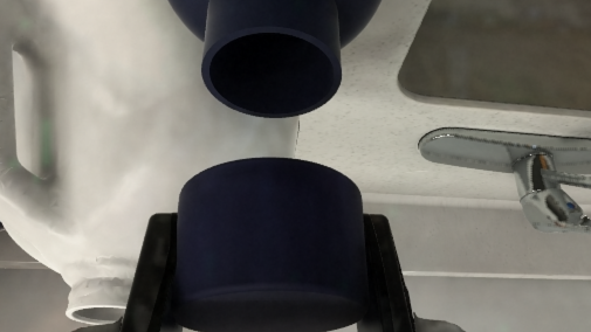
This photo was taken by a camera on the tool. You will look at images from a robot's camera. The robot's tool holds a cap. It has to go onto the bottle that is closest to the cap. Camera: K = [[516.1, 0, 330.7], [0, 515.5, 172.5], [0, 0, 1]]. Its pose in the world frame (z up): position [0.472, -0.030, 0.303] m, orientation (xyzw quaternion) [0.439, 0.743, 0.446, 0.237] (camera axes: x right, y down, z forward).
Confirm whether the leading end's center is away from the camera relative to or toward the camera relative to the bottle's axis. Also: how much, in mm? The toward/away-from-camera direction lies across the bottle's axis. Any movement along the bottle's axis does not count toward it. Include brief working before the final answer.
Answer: Leading end at [272, 200], bottle at [272, 77]
Gap along the axis ≈ 34.1 mm
Pushed straight on, it lands at [274, 87]
Its miss has a component of 9.8 px away from the camera
Scale that way ≈ 2.42 px/mm
Offset = 9.8 / 2.42 = 4.0 mm
=> 4.0 mm away
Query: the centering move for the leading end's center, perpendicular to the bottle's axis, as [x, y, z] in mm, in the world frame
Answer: [-3.5, -2.1, 0.0]
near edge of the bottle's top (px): [273, 25]
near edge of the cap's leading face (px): [273, 154]
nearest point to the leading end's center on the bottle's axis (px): [270, 193]
